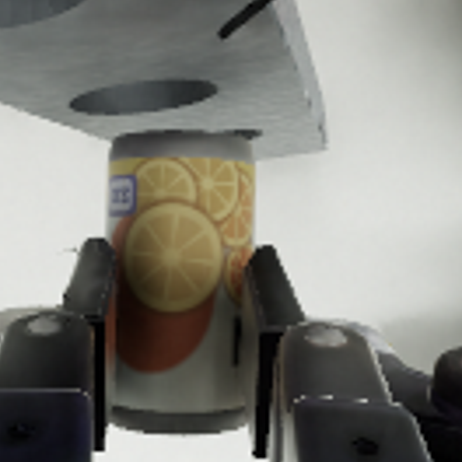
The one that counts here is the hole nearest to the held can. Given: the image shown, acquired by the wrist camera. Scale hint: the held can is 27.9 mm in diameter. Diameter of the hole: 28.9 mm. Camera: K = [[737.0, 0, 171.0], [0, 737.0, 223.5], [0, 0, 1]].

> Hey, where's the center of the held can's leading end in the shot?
(181, 141)

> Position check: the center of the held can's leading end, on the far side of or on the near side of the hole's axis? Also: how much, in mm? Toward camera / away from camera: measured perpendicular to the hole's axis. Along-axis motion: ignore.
Can't tell exactly from this view: somewhere between 15.0 mm to the near side and 2.0 mm to the near side. I'd look again from closer, or from another side.

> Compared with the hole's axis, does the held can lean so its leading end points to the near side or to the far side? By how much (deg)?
far side, 1°

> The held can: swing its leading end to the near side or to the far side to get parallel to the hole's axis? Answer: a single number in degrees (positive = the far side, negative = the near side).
-1

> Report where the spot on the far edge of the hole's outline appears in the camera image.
(147, 112)

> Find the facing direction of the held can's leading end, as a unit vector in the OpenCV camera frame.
[0.02, -1.00, 0.05]

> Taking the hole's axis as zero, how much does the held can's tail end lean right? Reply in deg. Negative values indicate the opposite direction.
-8

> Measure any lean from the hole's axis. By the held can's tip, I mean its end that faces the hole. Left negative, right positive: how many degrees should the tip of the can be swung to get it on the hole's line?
-8°

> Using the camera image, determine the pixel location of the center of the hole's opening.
(144, 98)

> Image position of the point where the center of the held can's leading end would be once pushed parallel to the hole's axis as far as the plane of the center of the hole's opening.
(175, 91)

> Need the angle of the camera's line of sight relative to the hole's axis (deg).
78°
